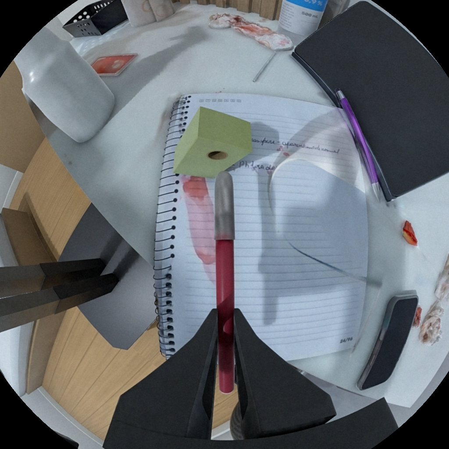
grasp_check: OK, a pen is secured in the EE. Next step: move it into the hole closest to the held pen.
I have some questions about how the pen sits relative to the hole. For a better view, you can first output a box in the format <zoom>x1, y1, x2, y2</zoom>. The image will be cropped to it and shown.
<zoom>150, 120, 290, 260</zoom>
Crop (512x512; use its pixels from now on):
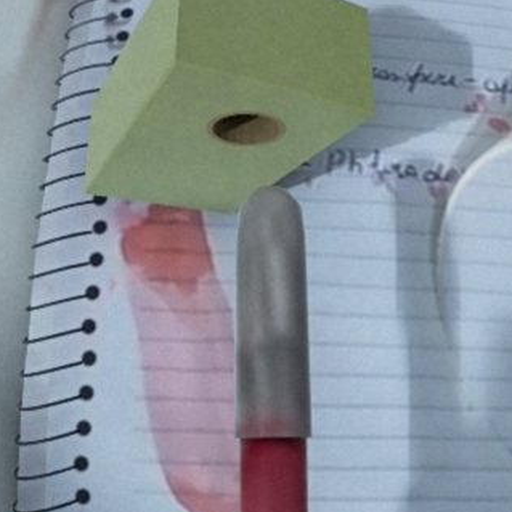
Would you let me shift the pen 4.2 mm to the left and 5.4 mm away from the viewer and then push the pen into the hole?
Not yet. Swing the pen's tail end 2.1° away from the viewer, pivoting on its leading end. Then make that move, and slide it straight in.
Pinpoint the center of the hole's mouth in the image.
(246, 129)
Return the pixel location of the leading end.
(270, 189)
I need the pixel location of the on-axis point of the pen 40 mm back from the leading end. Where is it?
(273, 434)
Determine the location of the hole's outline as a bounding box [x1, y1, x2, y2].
[212, 113, 280, 144]
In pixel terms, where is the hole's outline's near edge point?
(245, 113)
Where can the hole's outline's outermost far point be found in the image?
(246, 144)
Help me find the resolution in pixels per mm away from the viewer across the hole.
2.5
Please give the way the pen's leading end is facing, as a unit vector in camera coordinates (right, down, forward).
[-0.01, -0.99, 0.13]
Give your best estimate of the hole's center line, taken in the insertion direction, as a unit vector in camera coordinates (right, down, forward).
[0.00, -1.00, 0.10]
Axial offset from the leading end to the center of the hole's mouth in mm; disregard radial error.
13.9 mm
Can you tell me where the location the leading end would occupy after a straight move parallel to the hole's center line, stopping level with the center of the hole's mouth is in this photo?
(270, 115)
